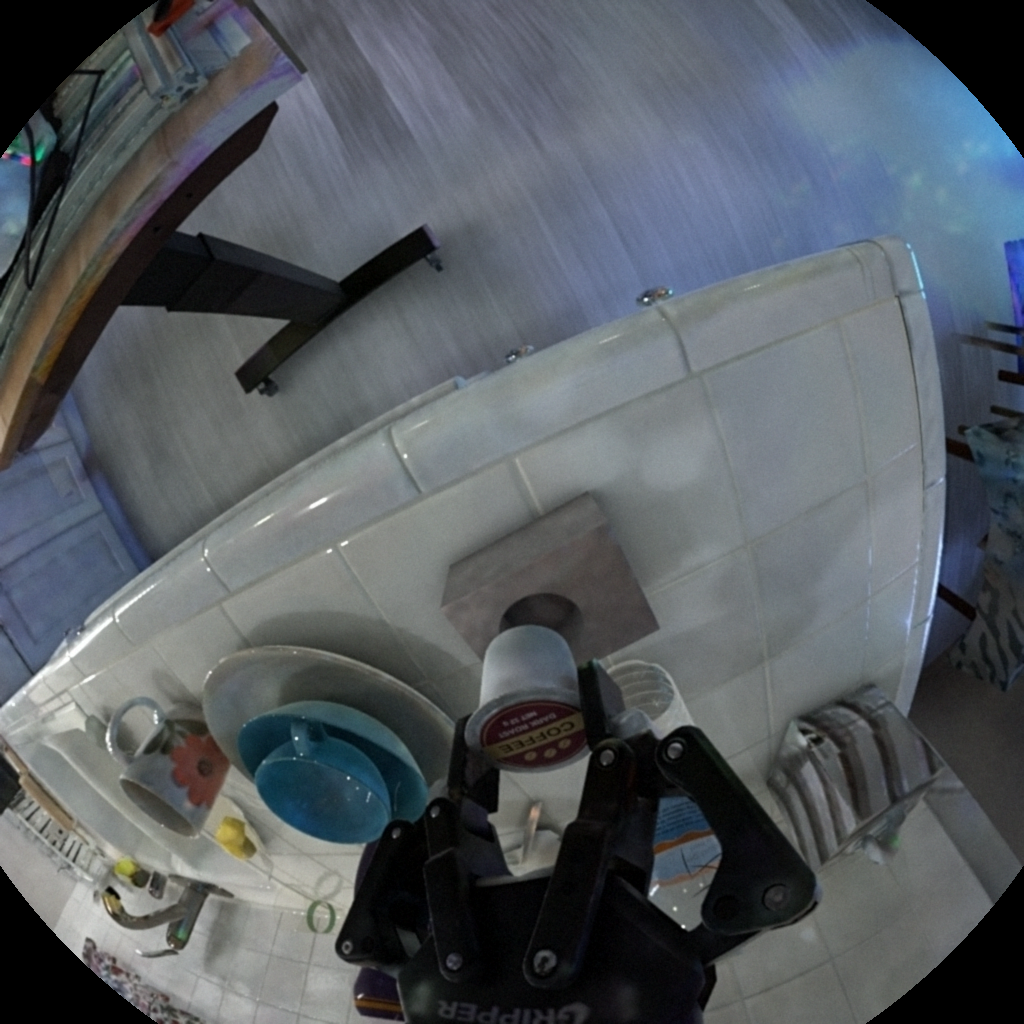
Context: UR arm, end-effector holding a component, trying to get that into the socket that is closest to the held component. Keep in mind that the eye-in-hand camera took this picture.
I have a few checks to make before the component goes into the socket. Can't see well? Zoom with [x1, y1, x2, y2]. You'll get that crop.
[430, 550, 660, 780]
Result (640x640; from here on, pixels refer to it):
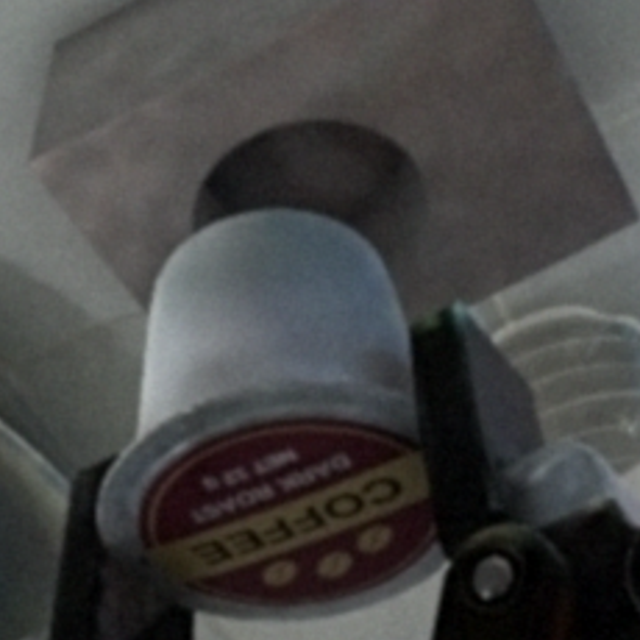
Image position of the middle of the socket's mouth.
(312, 221)
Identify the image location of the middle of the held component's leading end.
(271, 297)
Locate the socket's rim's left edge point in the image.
(193, 235)
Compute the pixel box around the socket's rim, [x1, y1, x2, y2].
[192, 119, 429, 311]
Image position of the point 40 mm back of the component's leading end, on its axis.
(292, 488)
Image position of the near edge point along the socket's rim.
(301, 120)
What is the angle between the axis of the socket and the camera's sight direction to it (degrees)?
36°
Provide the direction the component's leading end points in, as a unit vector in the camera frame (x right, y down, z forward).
[-0.04, -0.37, 0.93]
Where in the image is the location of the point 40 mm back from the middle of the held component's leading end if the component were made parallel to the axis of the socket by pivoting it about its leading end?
(288, 483)
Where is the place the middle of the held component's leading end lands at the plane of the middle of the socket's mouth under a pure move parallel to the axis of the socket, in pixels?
(264, 224)
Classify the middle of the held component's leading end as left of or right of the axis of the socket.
Left
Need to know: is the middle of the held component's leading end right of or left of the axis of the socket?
Left
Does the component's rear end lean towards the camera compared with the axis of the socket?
No
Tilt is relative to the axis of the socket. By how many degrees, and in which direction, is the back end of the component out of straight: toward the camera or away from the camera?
2°, away from the camera
